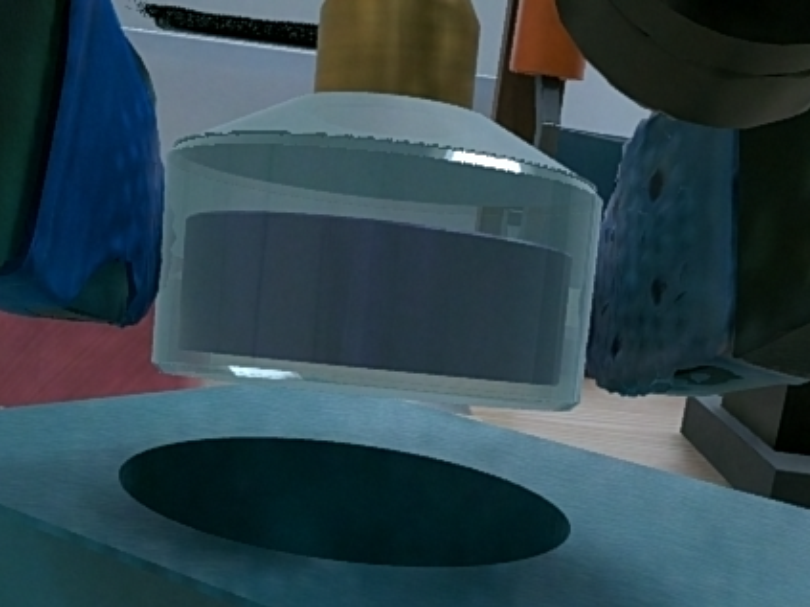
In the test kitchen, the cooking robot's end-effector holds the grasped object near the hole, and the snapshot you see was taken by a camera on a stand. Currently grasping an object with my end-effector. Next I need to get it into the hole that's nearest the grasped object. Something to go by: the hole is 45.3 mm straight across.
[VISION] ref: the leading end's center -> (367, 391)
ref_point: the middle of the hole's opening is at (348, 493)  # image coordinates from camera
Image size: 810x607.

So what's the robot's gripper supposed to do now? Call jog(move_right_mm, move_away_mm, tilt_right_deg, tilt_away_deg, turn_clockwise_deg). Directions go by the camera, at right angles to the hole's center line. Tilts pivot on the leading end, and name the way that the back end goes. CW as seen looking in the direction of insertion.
jog(-0.6, -5.5, 2, -9, 0)
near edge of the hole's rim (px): (339, 561)
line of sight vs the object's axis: 88.8°
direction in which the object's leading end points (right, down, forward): [-0.10, 0.99, 0.13]
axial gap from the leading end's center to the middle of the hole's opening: 10 mm
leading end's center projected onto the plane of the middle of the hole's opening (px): (356, 480)
